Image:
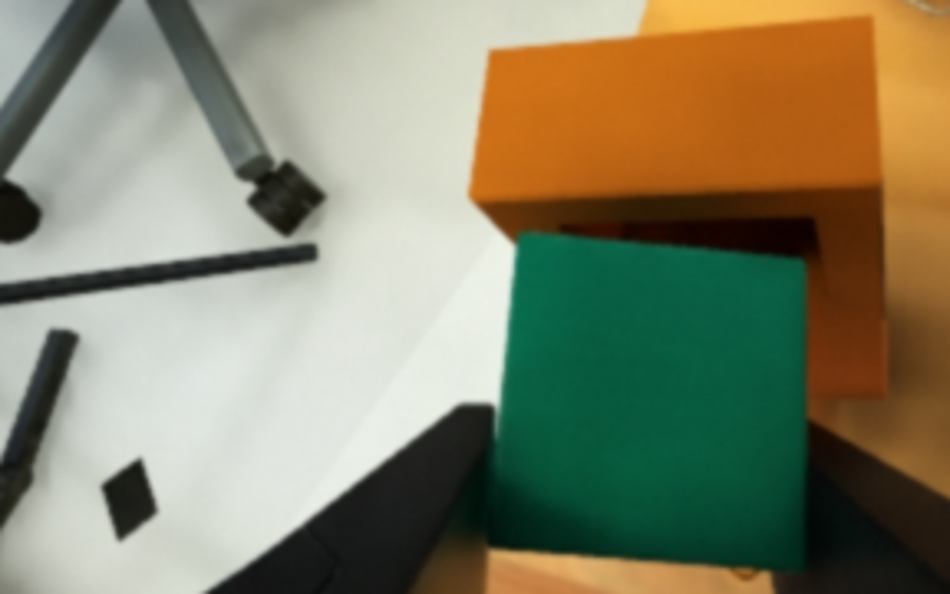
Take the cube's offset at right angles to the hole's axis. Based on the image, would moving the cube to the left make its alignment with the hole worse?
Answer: Yes
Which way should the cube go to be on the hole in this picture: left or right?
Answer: right
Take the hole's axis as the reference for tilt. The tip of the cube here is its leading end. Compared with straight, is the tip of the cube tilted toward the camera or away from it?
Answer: The tip is tilted 5° toward the camera.
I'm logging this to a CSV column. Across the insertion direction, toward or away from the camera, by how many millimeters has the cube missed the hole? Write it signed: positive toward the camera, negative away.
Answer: 15.9
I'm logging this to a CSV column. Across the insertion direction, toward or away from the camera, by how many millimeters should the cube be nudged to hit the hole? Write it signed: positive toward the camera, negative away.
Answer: -15.9
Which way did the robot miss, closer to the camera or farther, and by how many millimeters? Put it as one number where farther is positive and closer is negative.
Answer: -15.9 mm
